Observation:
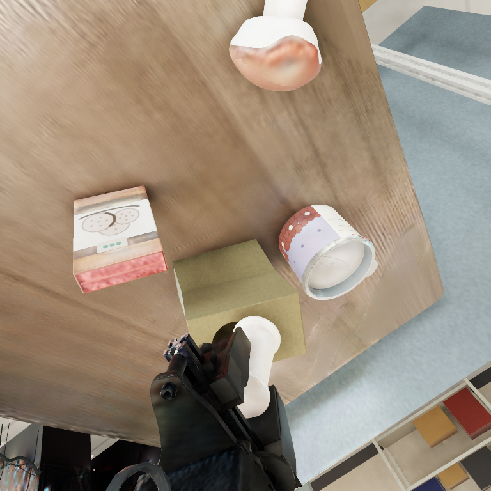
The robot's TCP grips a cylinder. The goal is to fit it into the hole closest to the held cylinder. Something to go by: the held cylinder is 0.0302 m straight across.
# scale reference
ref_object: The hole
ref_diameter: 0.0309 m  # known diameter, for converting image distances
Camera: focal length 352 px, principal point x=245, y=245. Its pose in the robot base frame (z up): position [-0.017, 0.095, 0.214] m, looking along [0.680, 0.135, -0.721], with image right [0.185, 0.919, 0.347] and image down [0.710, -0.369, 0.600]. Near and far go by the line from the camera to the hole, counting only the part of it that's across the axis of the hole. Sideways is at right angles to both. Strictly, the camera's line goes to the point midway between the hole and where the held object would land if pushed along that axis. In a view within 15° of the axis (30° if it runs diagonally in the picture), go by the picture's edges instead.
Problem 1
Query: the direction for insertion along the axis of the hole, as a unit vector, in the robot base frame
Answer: [0.44, 0.00, -0.90]
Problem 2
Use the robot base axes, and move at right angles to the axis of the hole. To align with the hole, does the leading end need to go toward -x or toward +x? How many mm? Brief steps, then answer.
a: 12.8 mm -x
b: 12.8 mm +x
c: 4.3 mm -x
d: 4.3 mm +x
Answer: Move to the right ≈ -14.3 mm, along [-0.06, 1.00, -0.03]
Move further from the camera ≈ 3.9 mm, along [0.89, 0.07, 0.44]
x: -14.3 × -0.06 + 3.9 × 0.89 = 4.3 mm
Answer: d
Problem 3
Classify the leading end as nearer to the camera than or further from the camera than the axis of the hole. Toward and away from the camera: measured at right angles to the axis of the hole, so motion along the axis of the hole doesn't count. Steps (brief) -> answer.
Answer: Leading end at x=256, y=336, hole at x=235, y=343
Gap along the axis ≈ 11.6 mm
Pushed straight in, it lands at x=252, y=328
Its miss has a component of 5.2 px nearer to the camera
Scale that way ≈ 1.34 px/mm
Offset = 5.2 / 1.34 = 3.9 mm
Answer: Nearer
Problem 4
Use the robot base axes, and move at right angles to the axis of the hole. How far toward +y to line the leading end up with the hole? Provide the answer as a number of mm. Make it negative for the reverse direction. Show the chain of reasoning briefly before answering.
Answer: Move to the right ≈ -14.3 mm, along [-0.06, 1.00, -0.03]
Move further from the camera ≈ 3.9 mm, along [0.89, 0.07, 0.44]
y: -14.3 × 1.0 + 3.9 × 0.07 = -14.0 mm
Answer: -14.0
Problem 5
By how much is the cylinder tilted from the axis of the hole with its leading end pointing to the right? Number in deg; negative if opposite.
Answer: +26
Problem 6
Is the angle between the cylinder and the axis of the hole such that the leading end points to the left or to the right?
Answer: Right
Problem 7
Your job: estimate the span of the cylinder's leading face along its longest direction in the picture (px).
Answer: 48 px
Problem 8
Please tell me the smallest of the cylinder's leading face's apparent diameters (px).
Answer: 39 px
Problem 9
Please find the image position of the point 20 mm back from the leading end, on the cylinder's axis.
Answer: x=250, y=357
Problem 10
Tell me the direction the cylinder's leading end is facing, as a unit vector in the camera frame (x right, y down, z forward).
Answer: [0.20, -0.36, 0.91]
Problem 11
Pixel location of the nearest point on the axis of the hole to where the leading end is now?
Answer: x=238, y=352
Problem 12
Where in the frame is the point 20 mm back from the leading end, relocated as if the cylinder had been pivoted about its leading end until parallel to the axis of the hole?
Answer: x=265, y=352
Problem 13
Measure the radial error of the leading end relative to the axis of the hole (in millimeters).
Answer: 14.8 mm
